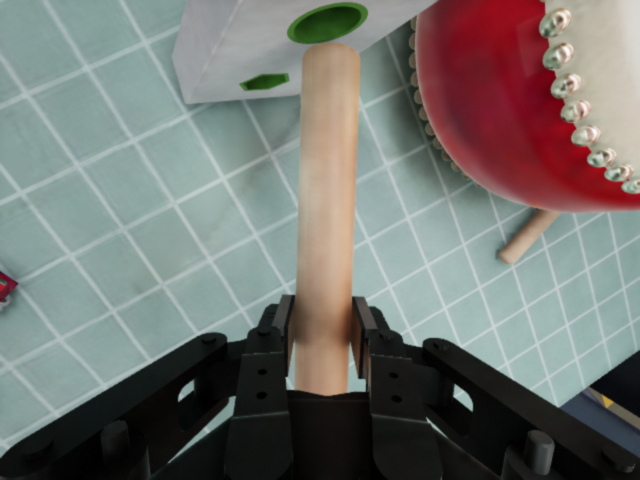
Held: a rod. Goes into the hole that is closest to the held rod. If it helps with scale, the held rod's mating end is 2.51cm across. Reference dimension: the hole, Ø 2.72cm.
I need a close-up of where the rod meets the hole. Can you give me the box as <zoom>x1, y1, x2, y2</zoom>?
<zoom>150, 0, 500, 350</zoom>
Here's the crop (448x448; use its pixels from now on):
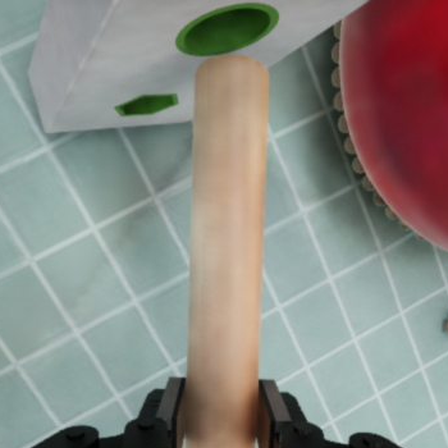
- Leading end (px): (232, 67)
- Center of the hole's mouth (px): (226, 32)
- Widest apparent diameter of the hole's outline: 90 px
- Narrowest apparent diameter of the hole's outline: 38 px
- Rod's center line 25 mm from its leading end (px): (229, 147)
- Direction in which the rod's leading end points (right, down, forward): [0.03, -0.98, -0.18]
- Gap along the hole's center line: 7.6 mm
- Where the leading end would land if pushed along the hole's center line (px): (227, 42)
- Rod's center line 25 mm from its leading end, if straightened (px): (246, 146)
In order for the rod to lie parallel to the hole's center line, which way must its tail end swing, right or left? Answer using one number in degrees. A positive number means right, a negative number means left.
13
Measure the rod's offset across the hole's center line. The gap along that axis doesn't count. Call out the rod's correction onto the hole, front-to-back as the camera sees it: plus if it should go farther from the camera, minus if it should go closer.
-7.4 mm
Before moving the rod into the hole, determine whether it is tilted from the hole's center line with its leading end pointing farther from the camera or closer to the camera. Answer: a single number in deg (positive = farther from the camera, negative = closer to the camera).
5
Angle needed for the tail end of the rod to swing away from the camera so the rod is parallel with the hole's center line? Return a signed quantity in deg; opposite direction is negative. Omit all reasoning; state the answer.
5
